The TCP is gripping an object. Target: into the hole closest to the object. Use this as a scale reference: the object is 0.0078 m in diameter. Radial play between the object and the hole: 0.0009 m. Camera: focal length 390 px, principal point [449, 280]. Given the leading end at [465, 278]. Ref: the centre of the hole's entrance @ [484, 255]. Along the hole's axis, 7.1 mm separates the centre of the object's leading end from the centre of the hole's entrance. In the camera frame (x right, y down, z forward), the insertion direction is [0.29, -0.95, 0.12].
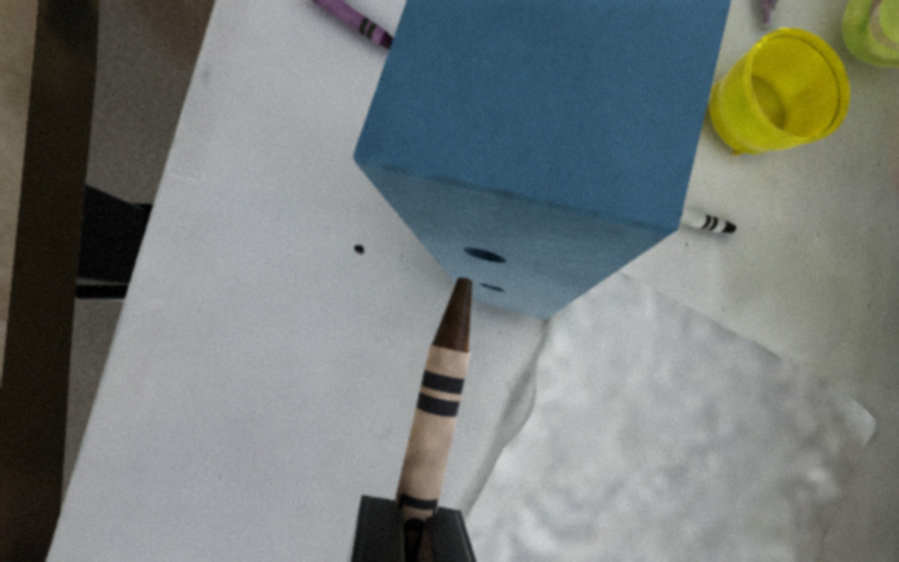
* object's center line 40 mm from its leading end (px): [418, 493]
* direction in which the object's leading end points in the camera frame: [0.22, -0.97, 0.13]
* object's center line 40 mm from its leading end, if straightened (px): [403, 488]

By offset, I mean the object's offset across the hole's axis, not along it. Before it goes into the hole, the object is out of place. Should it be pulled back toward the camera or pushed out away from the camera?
Pushed out

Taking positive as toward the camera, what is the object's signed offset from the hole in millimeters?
+8.1 mm

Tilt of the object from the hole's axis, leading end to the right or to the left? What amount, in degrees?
left, 4.1°

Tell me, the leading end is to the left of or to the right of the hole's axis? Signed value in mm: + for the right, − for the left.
-2.4
